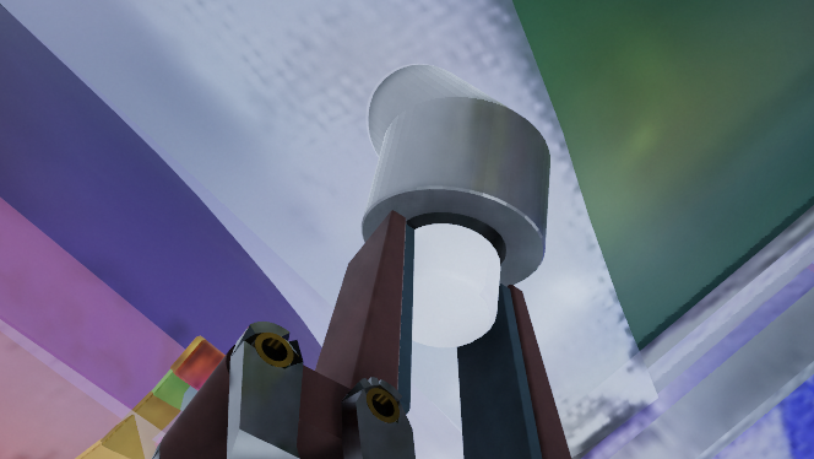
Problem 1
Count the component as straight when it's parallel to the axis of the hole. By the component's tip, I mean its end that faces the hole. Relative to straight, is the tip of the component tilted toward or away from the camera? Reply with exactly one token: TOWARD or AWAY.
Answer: AWAY

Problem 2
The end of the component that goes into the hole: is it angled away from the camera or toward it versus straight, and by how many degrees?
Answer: Away from the camera, 15°

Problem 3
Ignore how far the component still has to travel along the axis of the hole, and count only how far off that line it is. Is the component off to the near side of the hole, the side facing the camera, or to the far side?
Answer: near
